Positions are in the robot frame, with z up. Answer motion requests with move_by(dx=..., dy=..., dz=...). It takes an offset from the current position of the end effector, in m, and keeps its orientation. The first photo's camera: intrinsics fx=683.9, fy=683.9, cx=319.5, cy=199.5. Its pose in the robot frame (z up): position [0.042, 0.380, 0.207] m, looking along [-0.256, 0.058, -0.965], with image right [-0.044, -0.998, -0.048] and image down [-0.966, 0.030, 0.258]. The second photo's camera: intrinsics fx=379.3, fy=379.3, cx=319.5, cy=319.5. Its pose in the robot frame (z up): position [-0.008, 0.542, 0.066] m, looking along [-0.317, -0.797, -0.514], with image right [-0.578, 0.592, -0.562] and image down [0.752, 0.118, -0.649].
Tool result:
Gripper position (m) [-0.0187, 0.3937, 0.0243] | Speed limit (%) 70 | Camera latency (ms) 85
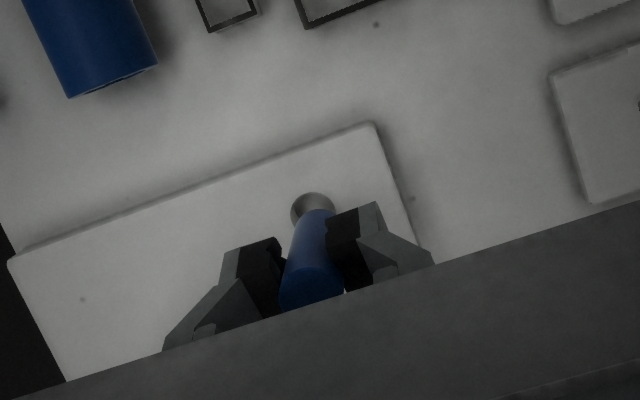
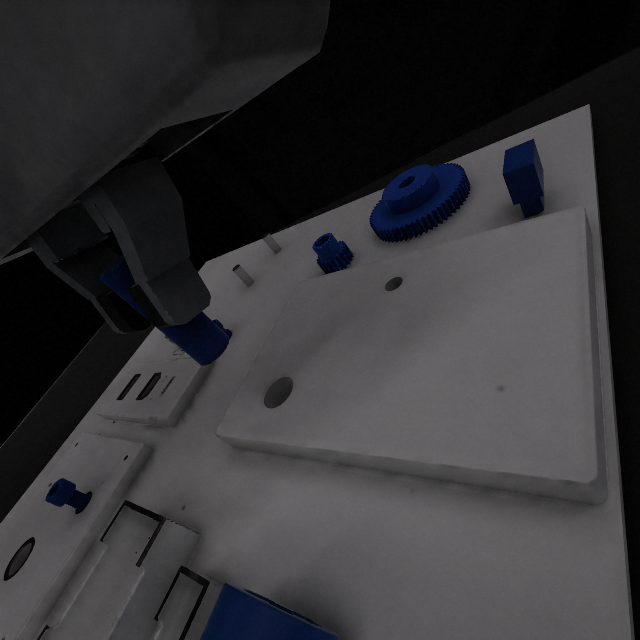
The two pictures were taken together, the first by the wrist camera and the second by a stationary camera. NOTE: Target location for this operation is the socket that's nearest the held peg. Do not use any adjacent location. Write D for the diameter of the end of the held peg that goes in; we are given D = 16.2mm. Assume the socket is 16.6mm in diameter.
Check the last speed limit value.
70%
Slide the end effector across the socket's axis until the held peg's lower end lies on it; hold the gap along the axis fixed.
move_by(dx=-0.0041, dy=0.0044, dz=0.0000)
